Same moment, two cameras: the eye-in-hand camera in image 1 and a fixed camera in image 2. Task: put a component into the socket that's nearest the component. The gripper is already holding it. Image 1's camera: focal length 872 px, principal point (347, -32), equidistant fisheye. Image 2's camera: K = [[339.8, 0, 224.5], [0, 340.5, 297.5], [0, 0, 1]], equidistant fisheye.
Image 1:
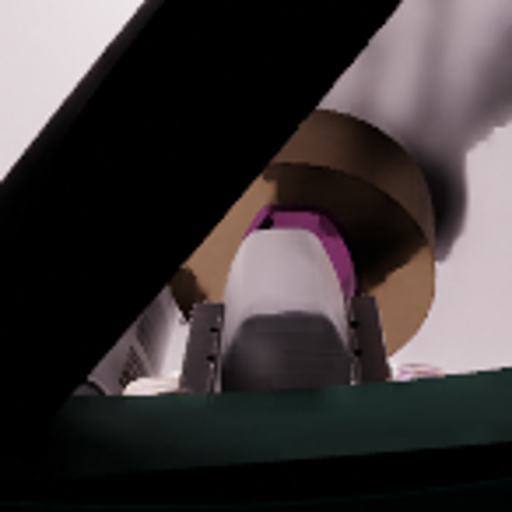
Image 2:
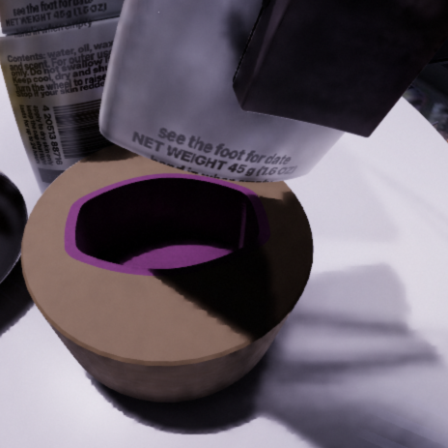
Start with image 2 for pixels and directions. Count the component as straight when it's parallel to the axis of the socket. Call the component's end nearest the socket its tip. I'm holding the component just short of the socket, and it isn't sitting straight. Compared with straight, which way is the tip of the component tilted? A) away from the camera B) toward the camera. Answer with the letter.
A
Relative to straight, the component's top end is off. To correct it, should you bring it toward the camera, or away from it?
away
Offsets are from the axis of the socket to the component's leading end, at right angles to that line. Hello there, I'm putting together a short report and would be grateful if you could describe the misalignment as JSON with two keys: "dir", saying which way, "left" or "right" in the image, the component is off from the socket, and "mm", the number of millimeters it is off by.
{"dir": "right", "mm": 9.4}
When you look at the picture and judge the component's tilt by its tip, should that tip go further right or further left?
The tip should go further right.
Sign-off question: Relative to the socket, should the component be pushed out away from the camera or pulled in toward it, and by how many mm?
In toward the camera, 2.3 mm
